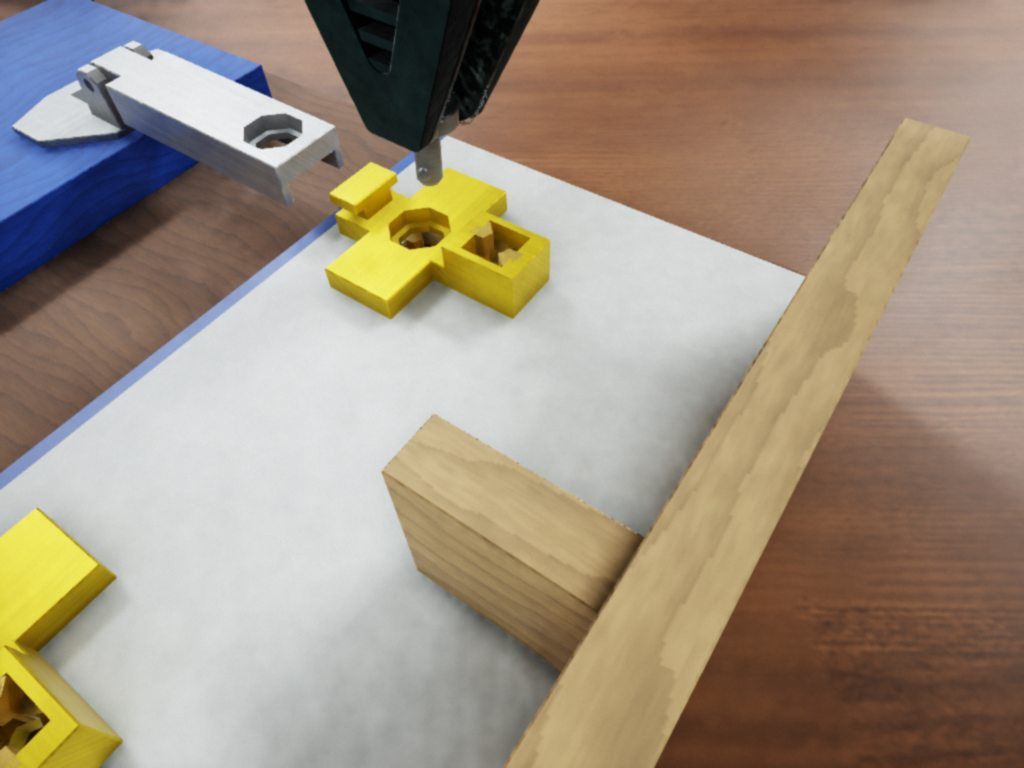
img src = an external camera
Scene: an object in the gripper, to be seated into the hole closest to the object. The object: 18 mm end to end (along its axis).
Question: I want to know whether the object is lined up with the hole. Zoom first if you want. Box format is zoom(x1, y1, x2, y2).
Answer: zoom(380, 100, 570, 290)
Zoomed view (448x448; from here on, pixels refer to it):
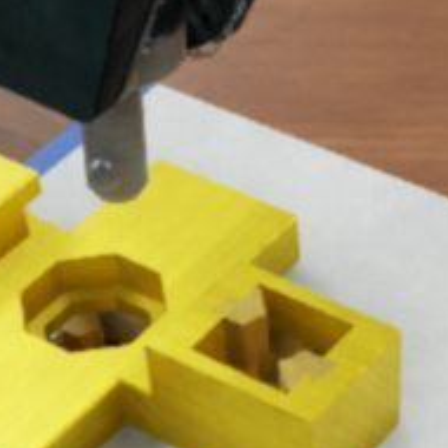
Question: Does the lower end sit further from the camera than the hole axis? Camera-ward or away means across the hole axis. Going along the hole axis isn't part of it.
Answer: No
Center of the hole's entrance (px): x=93, y=301
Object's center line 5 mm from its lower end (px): x=114, y=147
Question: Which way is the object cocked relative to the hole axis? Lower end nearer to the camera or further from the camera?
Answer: Nearer
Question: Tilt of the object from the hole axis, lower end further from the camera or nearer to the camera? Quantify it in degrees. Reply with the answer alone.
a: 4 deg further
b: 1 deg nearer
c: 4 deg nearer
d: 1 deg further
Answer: c
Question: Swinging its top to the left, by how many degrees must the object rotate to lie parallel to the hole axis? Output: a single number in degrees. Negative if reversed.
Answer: 3
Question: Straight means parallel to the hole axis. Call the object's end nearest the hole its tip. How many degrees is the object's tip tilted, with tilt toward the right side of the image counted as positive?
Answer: -3°
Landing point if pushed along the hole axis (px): x=137, y=318
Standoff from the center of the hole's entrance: 15.7 mm
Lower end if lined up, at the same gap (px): x=71, y=177
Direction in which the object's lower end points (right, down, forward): [-0.01, 0.67, 0.75]
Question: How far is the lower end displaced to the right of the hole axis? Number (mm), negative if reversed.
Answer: 4.3
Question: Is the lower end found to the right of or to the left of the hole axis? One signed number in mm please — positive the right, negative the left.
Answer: 4.3
